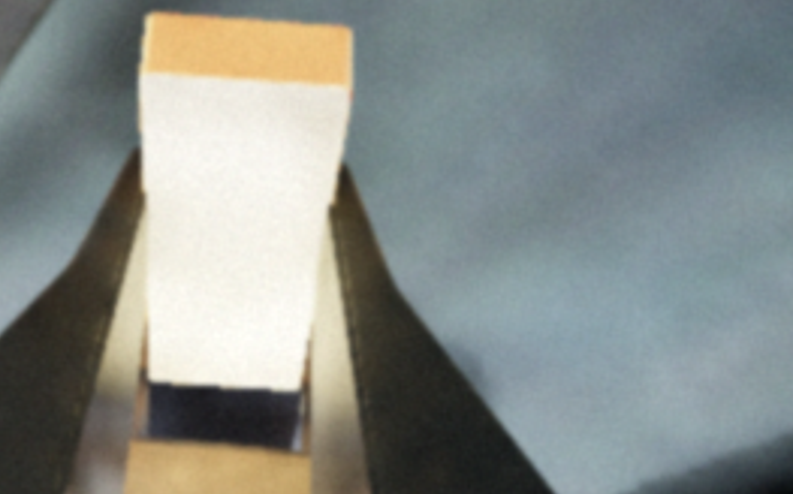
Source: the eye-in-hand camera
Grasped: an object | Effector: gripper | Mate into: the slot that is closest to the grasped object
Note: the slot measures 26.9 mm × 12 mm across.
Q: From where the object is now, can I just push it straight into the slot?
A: No. Move the object 4.3 mm nearer to the camera. Then push it straight in.
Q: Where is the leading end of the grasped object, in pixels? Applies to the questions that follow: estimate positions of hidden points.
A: (225, 361)
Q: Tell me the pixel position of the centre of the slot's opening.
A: (223, 411)
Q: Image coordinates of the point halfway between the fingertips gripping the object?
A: (245, 191)
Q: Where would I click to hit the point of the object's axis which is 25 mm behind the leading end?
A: (231, 280)
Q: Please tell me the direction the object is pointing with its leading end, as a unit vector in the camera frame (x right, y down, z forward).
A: [-0.07, 0.54, 0.84]
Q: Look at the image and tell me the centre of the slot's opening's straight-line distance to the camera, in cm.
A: 22.0 cm
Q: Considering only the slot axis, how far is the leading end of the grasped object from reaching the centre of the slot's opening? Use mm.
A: 9.4 mm
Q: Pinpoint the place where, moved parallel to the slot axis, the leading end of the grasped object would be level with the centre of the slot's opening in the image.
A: (223, 389)
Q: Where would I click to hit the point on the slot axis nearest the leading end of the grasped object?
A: (226, 384)
